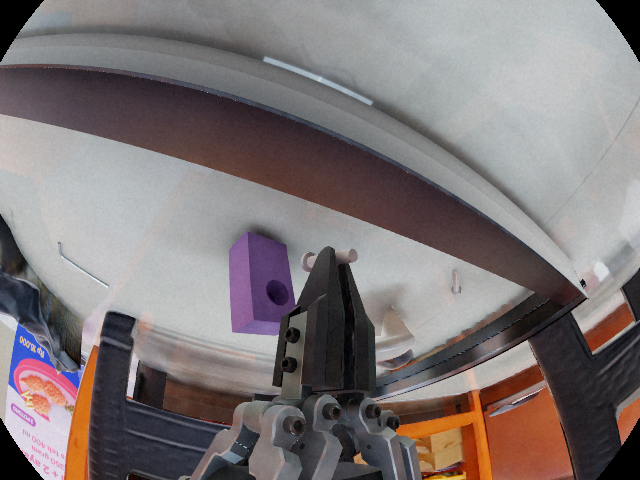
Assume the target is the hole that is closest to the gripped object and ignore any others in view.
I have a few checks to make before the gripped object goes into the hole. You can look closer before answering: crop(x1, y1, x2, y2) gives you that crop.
crop(240, 180, 370, 310)
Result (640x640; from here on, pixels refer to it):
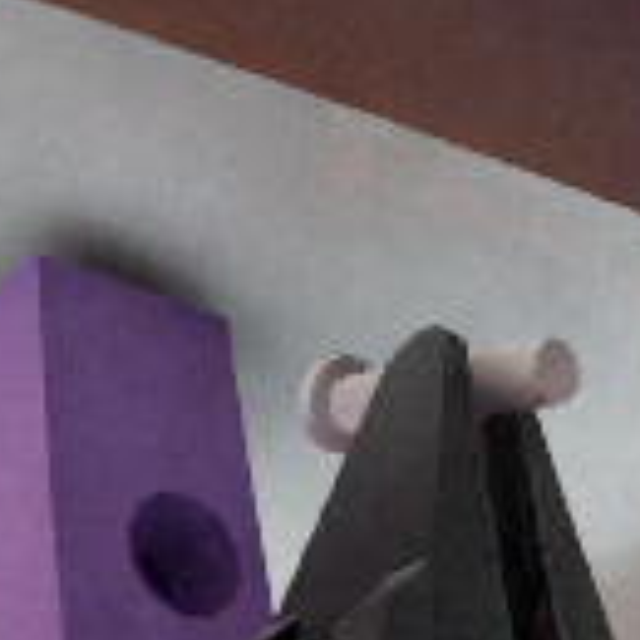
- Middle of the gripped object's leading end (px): (338, 406)
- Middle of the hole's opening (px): (186, 553)
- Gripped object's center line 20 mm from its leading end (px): (474, 384)
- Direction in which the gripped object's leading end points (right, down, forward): [-0.63, 0.16, 0.76]
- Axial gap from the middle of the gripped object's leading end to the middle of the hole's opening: 28 mm
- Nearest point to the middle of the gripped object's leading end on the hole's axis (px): (354, 443)
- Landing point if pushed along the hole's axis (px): (173, 520)
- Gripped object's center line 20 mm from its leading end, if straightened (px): (483, 304)
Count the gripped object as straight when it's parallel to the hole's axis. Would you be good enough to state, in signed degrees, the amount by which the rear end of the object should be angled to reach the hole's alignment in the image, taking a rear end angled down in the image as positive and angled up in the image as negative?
-16°
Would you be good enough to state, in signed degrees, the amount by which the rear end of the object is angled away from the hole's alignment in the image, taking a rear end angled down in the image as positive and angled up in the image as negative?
+16°
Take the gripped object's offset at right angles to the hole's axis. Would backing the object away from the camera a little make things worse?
Yes
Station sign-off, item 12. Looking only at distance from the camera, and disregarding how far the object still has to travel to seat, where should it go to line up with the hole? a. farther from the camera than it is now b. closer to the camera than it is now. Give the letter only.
b
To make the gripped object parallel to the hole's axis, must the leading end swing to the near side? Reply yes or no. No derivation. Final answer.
Yes
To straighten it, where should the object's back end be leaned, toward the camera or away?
It should be leaned away from the camera.
